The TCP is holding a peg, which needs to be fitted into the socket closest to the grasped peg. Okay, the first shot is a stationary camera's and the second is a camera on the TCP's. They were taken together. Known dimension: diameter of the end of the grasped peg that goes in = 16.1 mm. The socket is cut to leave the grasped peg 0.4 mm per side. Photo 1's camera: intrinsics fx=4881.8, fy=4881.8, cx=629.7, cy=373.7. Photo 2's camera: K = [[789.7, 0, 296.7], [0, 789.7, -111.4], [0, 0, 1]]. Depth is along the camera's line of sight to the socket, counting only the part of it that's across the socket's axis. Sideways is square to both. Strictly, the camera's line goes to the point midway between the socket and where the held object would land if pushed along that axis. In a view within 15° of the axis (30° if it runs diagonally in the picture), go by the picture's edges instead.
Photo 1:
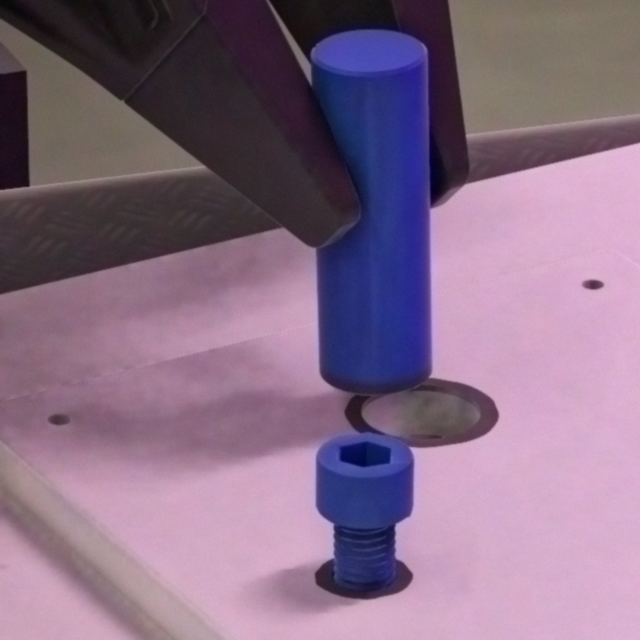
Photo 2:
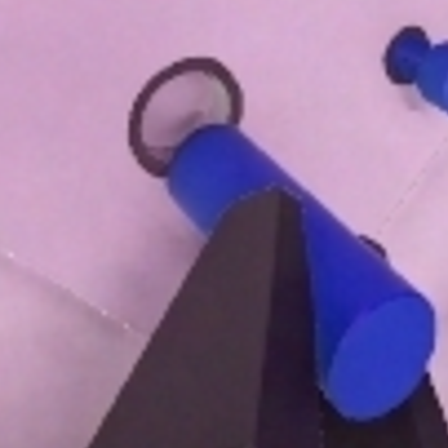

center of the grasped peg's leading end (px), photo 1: [376, 372]
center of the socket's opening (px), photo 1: [421, 411]
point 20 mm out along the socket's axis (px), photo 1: [423, 285]
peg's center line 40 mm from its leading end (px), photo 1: [371, 114]
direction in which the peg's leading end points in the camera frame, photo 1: [-0.01, 0.89, 0.45]
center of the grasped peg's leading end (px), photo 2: [208, 166]
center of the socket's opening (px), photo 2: [187, 119]
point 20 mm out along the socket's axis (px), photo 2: [238, 168]
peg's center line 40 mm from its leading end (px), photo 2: [340, 307]
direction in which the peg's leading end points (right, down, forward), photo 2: [-0.52, -0.16, 0.84]
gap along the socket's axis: 6.2 mm
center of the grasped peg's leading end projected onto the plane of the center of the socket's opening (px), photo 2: [194, 151]
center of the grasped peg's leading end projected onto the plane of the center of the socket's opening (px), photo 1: [375, 410]
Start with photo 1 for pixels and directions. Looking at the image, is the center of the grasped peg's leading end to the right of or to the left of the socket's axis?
left
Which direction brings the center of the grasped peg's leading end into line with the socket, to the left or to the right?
right
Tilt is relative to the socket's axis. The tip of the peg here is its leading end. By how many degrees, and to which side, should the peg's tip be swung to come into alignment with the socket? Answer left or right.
2 degrees, left
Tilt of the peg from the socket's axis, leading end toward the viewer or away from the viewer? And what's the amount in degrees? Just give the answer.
0°
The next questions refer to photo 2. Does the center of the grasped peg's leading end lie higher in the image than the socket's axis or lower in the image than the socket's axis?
lower
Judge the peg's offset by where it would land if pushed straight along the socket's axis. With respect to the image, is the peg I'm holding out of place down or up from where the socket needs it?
down
